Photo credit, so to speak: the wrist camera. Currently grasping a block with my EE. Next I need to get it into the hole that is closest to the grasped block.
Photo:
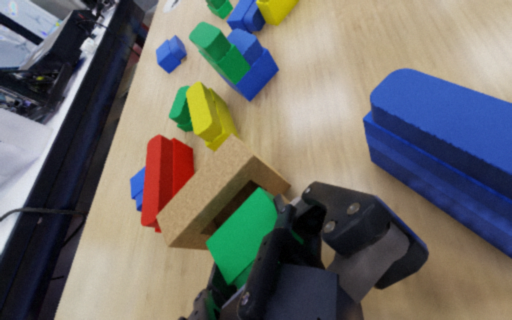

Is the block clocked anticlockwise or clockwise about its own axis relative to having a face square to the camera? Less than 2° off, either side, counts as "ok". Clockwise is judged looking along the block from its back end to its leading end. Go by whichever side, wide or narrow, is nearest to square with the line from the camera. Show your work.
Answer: Across its leading end, its midline runs from (216, 244) to (267, 191)
Square to the camera, that would run from (210, 241) to (271, 196)
So it's rolled about 19° anticlockwise
Answer: anticlockwise
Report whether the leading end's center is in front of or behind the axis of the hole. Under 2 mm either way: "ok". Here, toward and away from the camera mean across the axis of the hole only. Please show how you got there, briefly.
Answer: Leading end at (241, 218), hole at (235, 210)
Gap along the axis ≈ 14.7 mm
Pushed straight in, it lands at (233, 206)
Its miss has a component of 4.6 px toward the viewer
Scale that way ≈ 0.58 px/mm
Offset = 4.6 / 0.58 = 7.9 mm
Answer: in front
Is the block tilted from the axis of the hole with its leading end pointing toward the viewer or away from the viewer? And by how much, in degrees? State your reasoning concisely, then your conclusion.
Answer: If it were straight, the block would be seen about 61° from end-on
It's seen about 62° from end-on
Its back end leans 62 - 61 = 1° away from the viewer, so its leading end points toward the viewer
Answer: 1° toward
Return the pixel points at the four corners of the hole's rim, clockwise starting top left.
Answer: (250, 179), (267, 190), (222, 237), (199, 233)
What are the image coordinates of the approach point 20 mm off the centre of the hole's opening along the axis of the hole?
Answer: (246, 227)
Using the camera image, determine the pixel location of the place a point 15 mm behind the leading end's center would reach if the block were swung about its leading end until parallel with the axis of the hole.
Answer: (251, 231)
